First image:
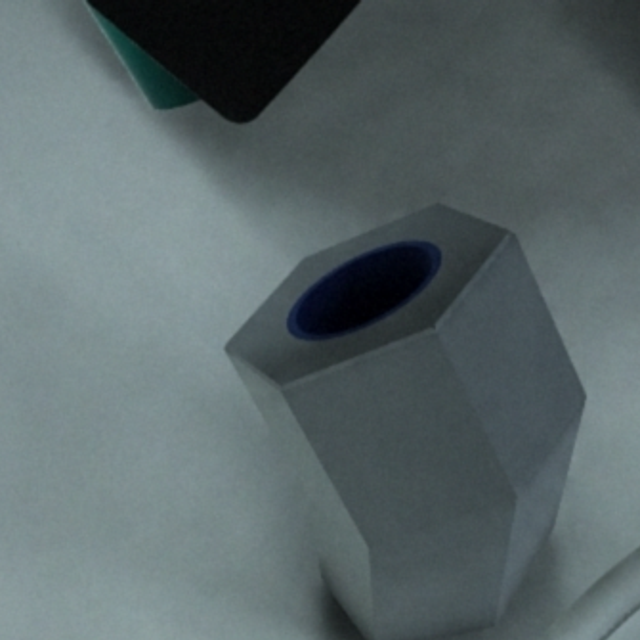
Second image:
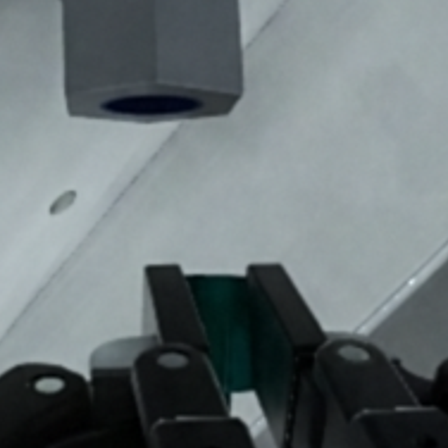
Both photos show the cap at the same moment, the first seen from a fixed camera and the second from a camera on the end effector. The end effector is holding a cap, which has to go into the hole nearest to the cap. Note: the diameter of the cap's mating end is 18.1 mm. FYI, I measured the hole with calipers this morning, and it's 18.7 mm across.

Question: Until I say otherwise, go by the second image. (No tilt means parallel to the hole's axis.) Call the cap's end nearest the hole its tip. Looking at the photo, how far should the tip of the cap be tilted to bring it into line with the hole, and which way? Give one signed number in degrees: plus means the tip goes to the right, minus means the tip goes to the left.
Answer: -1.5°

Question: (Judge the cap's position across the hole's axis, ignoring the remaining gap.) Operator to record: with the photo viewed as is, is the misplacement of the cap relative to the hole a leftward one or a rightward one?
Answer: Rightward

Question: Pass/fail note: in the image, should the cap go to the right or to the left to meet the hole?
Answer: To the left

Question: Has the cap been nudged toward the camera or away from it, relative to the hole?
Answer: Away from it
